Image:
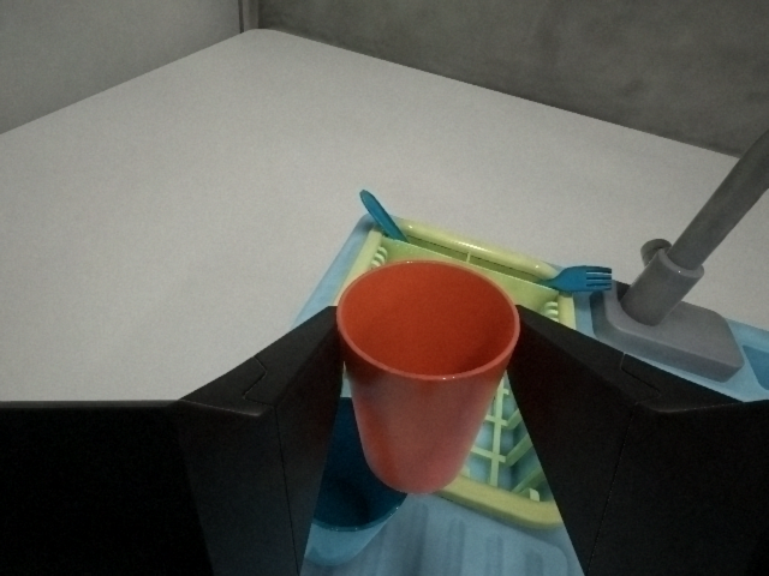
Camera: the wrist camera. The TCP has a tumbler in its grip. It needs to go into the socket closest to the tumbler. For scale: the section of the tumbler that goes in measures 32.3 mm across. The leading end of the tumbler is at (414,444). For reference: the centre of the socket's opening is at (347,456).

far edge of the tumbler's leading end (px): (427,404)
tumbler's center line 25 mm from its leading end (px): (419,390)
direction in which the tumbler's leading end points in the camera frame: [-0.01, 0.79, 0.61]
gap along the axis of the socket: 5.4 mm
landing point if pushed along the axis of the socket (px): (410,453)

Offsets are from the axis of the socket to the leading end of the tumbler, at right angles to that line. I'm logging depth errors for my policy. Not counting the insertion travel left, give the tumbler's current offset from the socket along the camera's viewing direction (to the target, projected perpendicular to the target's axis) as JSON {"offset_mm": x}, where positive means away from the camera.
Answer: {"offset_mm": 8.7}

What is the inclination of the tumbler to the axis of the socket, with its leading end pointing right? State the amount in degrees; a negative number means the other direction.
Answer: 10.7

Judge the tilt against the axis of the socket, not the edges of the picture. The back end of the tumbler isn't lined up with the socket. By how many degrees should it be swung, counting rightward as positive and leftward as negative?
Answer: +10.7°

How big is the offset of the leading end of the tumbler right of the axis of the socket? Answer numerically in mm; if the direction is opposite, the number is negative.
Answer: 17.5

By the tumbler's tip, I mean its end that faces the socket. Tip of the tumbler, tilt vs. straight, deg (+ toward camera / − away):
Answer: 2.9°

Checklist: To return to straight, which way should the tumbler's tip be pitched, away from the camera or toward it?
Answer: The tip should be pitched 2.9° away from the camera.
